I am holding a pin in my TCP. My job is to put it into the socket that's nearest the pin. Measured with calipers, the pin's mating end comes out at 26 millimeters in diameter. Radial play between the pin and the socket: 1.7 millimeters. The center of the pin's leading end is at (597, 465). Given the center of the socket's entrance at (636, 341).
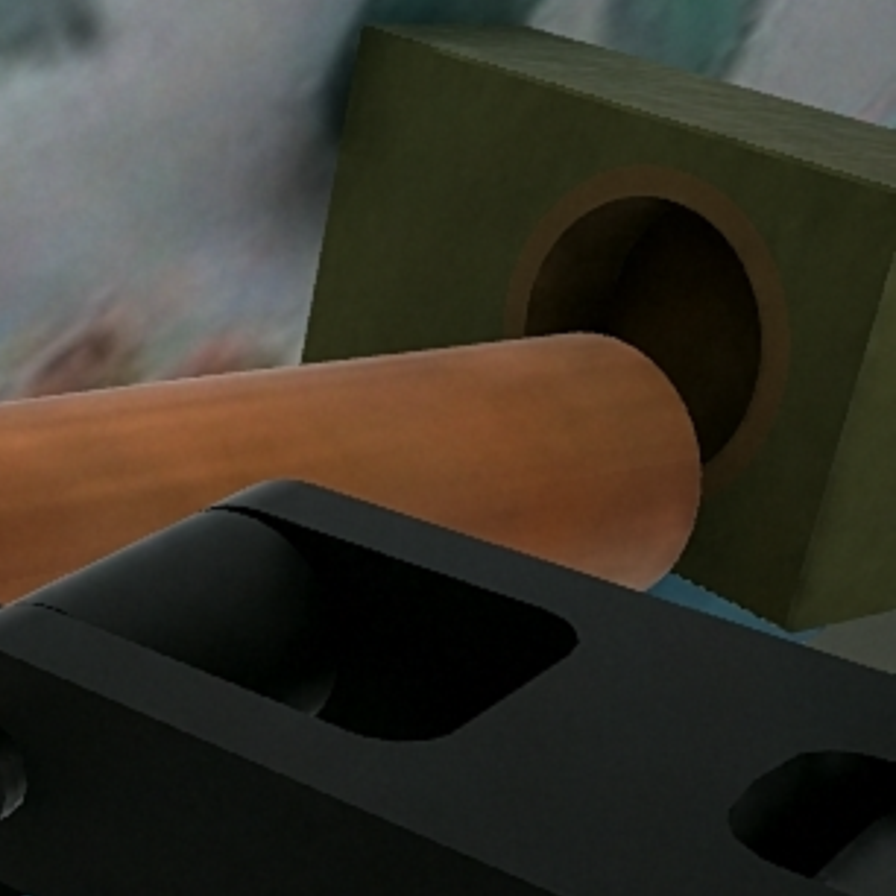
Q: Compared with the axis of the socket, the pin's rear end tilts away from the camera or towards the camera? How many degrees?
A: 0°

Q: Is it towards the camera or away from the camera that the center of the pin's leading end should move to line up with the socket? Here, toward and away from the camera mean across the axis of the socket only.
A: away

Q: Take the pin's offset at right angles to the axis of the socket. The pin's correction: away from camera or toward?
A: Away from the camera.

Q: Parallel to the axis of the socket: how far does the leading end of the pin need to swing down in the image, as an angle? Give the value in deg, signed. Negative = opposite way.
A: 1

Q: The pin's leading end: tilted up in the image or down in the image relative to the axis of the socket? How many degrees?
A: up, 1°

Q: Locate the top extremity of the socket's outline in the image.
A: (618, 194)

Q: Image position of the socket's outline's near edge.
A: (760, 320)

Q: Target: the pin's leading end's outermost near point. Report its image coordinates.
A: (710, 454)

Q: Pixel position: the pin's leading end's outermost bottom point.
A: (615, 600)

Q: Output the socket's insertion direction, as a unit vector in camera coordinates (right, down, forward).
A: [0.84, -0.13, 0.52]

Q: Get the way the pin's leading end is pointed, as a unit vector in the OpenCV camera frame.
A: [0.84, -0.14, 0.53]

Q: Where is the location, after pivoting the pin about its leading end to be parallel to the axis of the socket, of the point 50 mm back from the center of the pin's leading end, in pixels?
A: (178, 530)

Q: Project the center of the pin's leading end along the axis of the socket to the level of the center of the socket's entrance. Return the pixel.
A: (703, 449)
